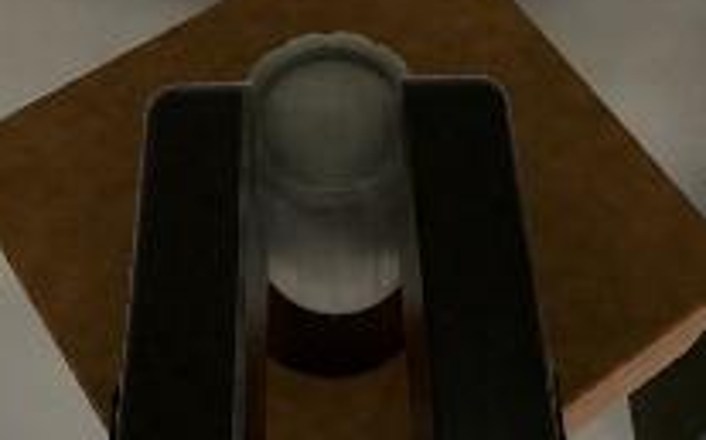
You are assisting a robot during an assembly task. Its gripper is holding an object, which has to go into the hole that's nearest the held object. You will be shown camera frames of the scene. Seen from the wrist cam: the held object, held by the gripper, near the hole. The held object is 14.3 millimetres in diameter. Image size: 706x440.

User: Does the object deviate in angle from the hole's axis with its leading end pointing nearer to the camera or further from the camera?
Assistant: further

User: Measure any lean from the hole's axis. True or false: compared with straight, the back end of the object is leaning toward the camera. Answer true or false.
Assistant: true

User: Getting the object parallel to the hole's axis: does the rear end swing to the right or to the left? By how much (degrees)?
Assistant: 0.9° right

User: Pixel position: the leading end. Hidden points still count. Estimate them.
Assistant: [337, 235]

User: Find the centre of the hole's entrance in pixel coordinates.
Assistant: [332, 278]

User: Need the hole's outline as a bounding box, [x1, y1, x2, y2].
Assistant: [231, 186, 433, 377]

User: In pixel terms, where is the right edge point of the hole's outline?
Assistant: [433, 276]

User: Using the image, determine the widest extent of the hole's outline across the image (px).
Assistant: 202

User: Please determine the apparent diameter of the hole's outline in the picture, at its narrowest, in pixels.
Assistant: 190

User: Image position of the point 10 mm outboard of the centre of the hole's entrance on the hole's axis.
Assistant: [332, 238]

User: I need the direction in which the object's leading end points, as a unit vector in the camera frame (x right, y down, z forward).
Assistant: [-0.04, 0.40, 0.91]

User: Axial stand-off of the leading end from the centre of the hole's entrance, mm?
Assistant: 10 mm

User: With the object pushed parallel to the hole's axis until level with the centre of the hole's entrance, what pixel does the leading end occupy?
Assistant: [337, 276]
